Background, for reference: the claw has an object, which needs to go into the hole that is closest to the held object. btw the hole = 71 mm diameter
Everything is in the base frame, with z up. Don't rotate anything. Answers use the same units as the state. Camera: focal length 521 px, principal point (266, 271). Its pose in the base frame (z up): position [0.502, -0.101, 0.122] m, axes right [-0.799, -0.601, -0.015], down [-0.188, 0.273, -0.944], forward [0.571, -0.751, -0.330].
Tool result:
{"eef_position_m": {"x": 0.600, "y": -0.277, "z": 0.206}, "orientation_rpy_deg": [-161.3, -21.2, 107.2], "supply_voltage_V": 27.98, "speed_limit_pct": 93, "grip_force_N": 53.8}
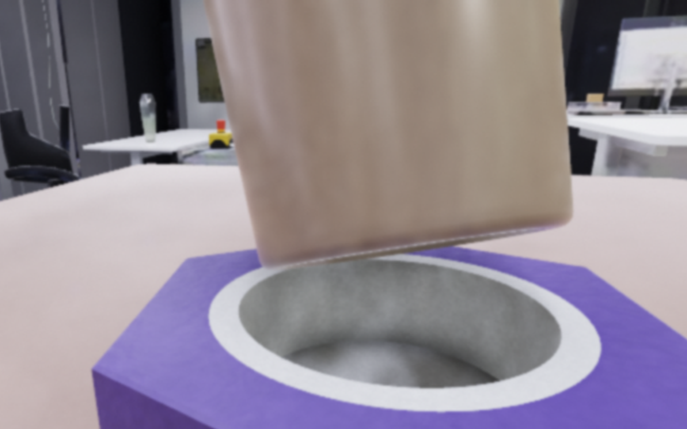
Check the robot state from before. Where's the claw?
{"x": 0.600, "y": -0.277, "z": 0.206}
